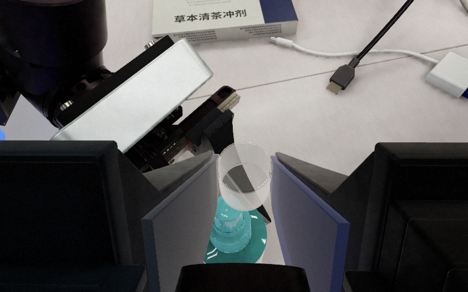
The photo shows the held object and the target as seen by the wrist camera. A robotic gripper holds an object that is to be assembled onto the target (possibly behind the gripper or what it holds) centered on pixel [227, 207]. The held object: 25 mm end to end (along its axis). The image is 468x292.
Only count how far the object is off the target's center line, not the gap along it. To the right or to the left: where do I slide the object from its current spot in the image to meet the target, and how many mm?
To the left, 8.9 mm
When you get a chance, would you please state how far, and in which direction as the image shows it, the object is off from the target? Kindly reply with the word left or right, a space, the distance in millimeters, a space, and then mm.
right 8.9 mm
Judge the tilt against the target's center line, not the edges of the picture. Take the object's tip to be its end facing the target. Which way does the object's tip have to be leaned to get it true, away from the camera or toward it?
Toward
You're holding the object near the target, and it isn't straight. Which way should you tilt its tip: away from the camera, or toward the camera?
toward
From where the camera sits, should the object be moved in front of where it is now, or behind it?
behind
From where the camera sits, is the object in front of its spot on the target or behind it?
in front
